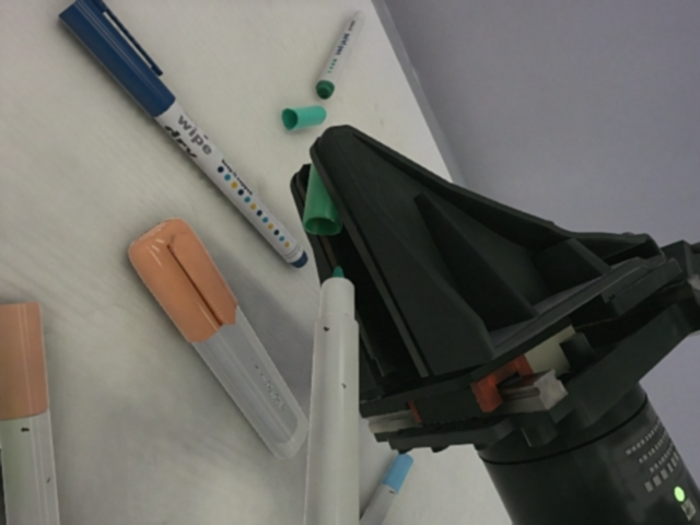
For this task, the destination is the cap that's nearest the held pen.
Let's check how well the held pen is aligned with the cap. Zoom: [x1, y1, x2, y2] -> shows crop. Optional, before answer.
[180, 170, 430, 420]
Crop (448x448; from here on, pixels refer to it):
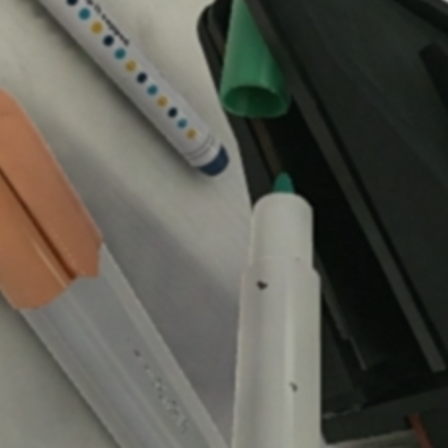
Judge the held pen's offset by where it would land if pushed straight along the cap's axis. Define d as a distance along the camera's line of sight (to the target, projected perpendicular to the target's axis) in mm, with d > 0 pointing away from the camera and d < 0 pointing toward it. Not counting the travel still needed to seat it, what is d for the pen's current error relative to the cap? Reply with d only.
1.6
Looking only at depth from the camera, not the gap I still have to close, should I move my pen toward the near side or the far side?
Toward the near side.
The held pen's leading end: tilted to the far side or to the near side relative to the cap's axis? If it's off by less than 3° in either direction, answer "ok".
Far side
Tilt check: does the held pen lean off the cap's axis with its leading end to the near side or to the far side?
Far side
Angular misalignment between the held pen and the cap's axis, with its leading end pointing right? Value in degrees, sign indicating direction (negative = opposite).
-3
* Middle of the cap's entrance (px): [253, 101]
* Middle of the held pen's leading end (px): [283, 174]
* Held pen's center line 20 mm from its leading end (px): [280, 284]
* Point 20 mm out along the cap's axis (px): [240, 208]
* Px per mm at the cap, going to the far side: 3.0
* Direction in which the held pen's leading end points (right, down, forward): [0.01, -0.83, 0.56]
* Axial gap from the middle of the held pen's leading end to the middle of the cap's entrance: 12.3 mm
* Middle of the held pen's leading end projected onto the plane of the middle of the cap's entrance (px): [289, 110]
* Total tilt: 8°
